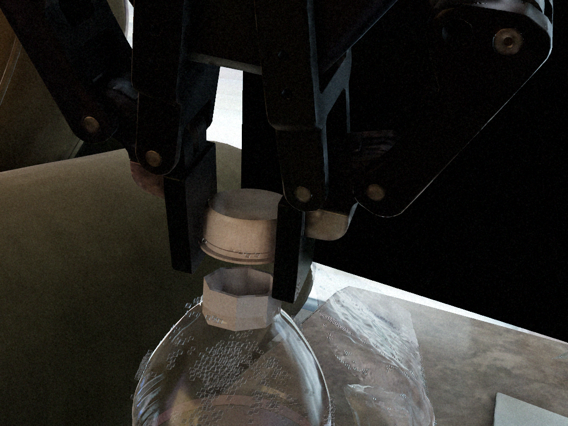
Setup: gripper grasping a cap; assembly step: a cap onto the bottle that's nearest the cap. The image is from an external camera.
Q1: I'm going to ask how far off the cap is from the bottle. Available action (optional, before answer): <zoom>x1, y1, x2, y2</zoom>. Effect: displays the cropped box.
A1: <zoom>170, 160, 320, 310</zoom>
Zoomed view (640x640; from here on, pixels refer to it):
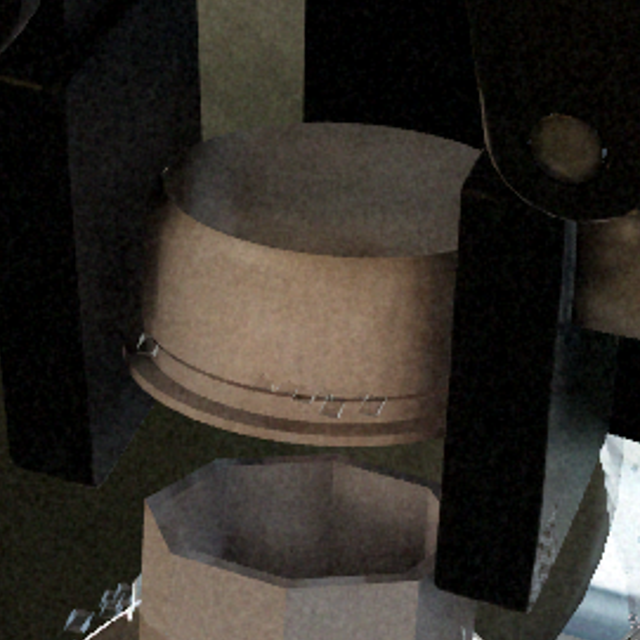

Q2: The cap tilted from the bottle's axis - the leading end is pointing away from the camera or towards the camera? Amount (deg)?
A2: away, 4.5°

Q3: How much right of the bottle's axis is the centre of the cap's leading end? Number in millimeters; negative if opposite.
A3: 0

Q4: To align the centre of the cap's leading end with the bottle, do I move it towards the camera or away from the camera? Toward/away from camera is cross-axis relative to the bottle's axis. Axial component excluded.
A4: towards

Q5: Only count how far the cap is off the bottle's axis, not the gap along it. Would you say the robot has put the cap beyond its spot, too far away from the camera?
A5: Yes
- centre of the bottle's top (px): (313, 517)
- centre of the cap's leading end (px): (330, 358)
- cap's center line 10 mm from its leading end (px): (337, 234)
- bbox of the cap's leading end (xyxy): [124, 277, 534, 450]
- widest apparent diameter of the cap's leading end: 411 px
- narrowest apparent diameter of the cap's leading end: 173 px
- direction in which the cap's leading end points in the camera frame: [-0.08, 0.92, 0.38]
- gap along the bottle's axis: 11 mm
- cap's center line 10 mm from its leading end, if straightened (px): (338, 230)
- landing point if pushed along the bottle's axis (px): (321, 490)
